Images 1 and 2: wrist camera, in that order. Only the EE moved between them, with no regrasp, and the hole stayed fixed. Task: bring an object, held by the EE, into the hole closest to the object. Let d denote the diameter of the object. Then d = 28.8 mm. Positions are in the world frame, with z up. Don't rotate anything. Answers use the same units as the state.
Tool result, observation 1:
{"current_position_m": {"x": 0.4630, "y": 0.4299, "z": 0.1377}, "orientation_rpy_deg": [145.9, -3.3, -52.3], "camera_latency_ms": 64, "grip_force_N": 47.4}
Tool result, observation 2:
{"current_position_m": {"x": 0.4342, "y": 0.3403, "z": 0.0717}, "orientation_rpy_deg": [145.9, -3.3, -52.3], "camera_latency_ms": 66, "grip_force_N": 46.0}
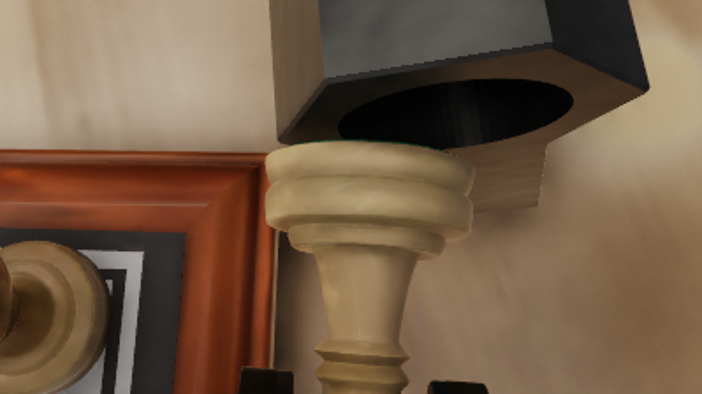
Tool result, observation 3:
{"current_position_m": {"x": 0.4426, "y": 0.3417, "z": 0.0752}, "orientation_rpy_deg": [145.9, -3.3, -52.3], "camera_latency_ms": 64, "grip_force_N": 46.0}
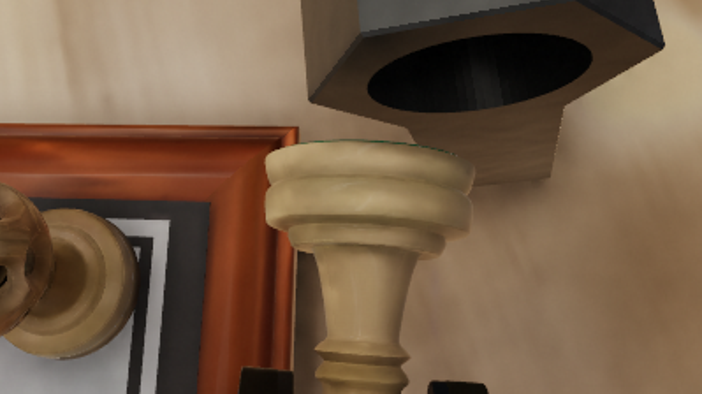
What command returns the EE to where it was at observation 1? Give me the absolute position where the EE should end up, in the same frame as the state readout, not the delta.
{"x": 0.4630, "y": 0.4299, "z": 0.1377}
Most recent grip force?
46.0 N
